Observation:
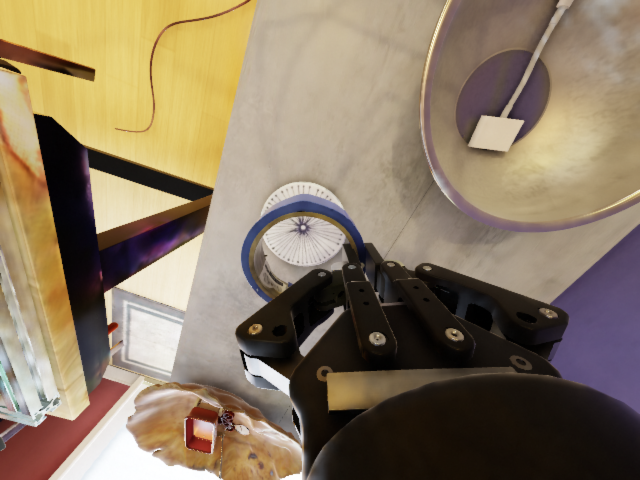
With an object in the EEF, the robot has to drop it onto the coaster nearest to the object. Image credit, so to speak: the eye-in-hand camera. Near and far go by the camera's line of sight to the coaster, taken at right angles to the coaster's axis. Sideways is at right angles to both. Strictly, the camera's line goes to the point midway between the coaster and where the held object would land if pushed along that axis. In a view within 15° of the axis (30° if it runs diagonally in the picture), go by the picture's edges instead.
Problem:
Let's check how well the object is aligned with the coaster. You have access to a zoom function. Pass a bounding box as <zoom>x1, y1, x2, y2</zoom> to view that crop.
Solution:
<zoom>220, 120, 440, 340</zoom>
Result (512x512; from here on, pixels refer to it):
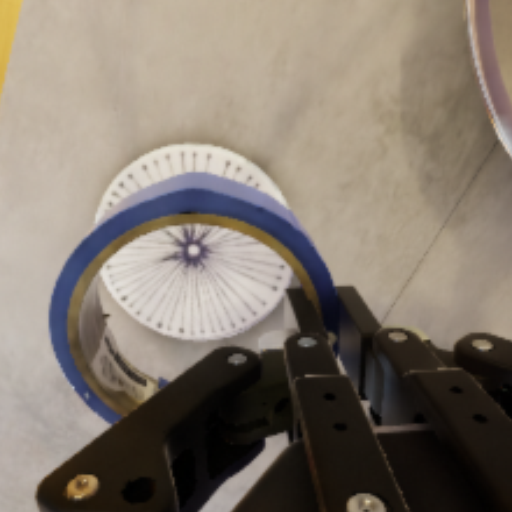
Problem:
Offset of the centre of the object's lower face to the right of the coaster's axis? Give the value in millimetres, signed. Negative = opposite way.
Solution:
10.2
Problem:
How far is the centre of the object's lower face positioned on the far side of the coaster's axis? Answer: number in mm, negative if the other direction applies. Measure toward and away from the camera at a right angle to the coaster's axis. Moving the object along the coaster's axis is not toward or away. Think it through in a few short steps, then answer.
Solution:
Leading end at (200, 300), coaster at (193, 251)
Gap along the axis ≈ 68.8 mm
Pushed straight on, it lands at (218, 243)
Its miss has a component of 16.1 px nearer to the camera
Scale that way ≈ 1.87 px/mm
Offset = 16.1 / 1.87 = 8.6 mm
Final answer: -8.6
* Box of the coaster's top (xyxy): [92, 146, 296, 341]
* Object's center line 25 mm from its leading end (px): (197, 334)
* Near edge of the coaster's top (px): (230, 153)
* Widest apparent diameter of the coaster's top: 206 px
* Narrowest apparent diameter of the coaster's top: 191 px
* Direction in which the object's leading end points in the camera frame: [-0.03, -0.39, 0.92]
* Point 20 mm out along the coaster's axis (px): (187, 265)
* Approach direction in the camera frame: [0.07, -0.38, 0.92]
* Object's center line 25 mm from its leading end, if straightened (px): (189, 333)
